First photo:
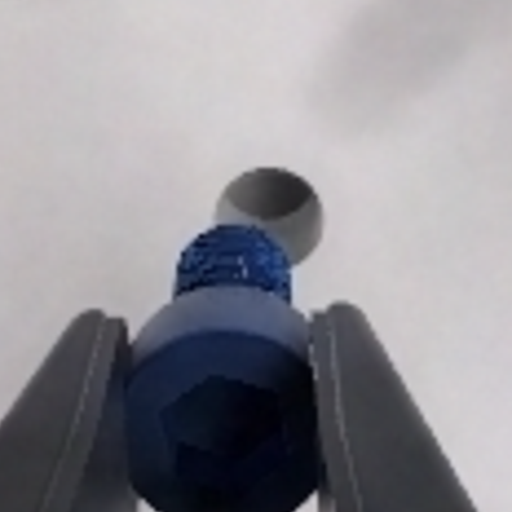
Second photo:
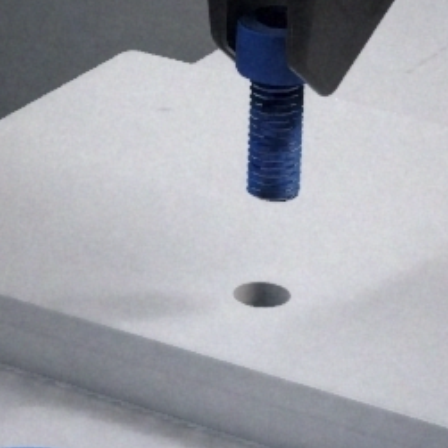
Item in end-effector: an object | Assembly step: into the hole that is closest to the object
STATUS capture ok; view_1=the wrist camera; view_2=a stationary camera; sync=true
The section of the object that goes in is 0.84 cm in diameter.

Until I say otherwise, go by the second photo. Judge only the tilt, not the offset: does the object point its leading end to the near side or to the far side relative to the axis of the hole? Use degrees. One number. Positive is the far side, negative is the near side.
1.2
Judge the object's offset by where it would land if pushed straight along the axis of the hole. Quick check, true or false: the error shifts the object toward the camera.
True
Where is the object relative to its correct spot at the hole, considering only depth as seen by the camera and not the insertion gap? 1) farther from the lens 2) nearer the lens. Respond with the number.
2
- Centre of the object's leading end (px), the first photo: (232, 275)
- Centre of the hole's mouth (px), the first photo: (269, 220)
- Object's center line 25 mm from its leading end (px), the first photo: (223, 414)
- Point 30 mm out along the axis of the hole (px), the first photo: (272, 362)
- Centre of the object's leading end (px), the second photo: (273, 191)
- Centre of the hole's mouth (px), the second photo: (261, 294)
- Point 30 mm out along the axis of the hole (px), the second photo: (271, 118)
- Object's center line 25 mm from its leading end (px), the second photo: (281, 40)
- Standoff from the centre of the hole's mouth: 1.9 cm
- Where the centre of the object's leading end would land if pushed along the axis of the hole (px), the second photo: (266, 304)
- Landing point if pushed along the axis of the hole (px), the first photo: (235, 194)
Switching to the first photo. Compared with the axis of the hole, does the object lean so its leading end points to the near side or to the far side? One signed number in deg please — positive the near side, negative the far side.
-1.1
